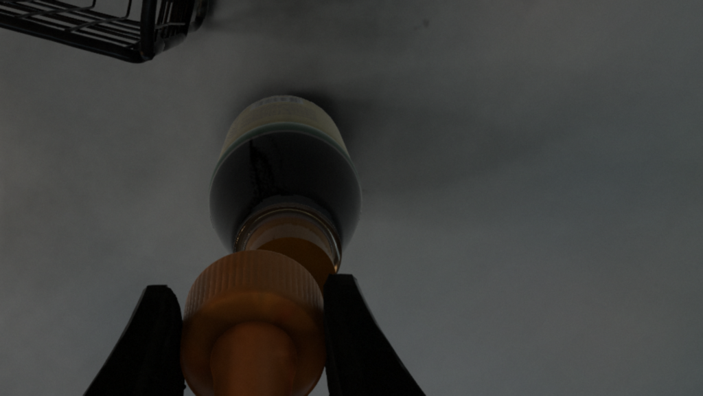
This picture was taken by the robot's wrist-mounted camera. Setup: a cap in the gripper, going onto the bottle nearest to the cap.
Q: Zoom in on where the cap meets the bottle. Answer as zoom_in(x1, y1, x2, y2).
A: zoom_in(110, 116, 390, 396)
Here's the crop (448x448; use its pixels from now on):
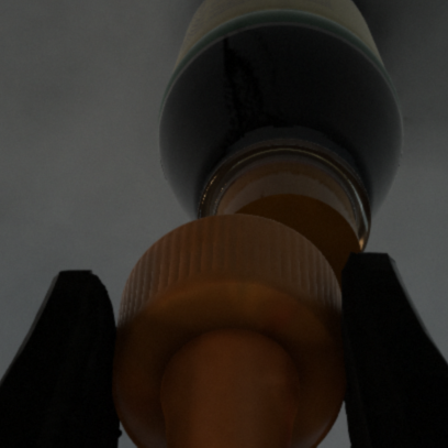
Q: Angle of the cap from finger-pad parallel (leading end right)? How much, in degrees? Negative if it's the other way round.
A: 0
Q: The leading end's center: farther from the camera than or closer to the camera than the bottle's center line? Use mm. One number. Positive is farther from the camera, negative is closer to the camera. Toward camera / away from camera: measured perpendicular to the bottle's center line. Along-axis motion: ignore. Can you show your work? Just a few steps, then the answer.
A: Leading end at x=232, y=313, bottle at x=286, y=264
Gap along the axis ≈ 23.6 mm
Pushed straight on, it lands at x=237, y=247
Its miss has a component of 17.3 px closer to the camera
Scale that way ≈ 5.58 px/mm
Offset = 17.3 / 5.58 = 3.1 mm
Answer: -3.1
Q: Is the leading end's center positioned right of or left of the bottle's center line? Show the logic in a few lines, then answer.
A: Leading end at x=232, y=313, bottle at x=286, y=264
Gap along the axis ≈ 23.6 mm
Pushed straight on, it lands at x=237, y=247
Its miss has a component of 49.3 px left
Scale that way ≈ 6.09 px/mm
Offset = 49.3 / 6.09 = 8.1 mm
Answer: Left
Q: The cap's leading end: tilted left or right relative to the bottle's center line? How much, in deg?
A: 1° left
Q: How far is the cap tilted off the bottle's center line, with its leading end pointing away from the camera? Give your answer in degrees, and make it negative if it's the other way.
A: 0
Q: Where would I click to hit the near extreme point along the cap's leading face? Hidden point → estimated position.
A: x=233, y=211
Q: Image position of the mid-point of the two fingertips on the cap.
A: x=231, y=311
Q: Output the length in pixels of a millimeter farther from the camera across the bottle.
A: 5.5
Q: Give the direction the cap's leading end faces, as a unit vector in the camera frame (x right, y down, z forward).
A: [-0.12, -0.30, 0.95]
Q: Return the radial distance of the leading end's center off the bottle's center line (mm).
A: 8.7
